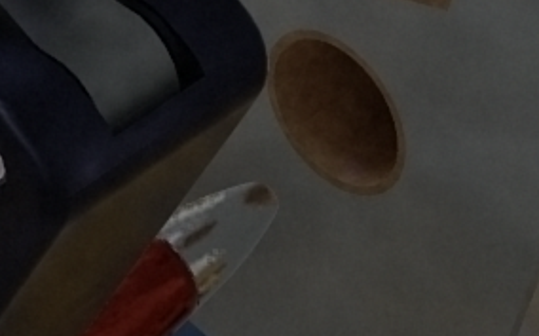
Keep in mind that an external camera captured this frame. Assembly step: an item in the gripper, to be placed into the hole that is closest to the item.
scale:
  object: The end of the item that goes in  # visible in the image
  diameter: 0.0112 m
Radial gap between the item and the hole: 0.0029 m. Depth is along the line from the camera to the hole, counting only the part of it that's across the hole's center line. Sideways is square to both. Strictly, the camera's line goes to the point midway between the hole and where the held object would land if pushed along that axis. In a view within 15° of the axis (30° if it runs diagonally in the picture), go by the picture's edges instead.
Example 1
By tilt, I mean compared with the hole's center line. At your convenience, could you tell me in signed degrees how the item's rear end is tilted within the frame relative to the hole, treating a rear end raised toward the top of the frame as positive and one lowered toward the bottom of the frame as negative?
-2.2°
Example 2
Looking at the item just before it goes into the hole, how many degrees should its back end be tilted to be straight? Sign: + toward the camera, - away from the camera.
+4.5°
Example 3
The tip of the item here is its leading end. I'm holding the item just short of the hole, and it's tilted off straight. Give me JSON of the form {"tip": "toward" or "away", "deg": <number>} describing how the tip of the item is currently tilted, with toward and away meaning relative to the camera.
{"tip": "toward", "deg": 4.5}
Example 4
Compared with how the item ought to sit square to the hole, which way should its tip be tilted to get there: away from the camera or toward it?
Away from the camera
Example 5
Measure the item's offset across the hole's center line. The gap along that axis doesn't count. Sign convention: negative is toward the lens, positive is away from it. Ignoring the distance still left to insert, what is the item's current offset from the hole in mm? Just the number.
3.5
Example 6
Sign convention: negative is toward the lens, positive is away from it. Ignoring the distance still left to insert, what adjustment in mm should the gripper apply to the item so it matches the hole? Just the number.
-3.5
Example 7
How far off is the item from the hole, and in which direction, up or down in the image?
3.0 mm down
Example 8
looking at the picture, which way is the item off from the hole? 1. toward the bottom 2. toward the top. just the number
1
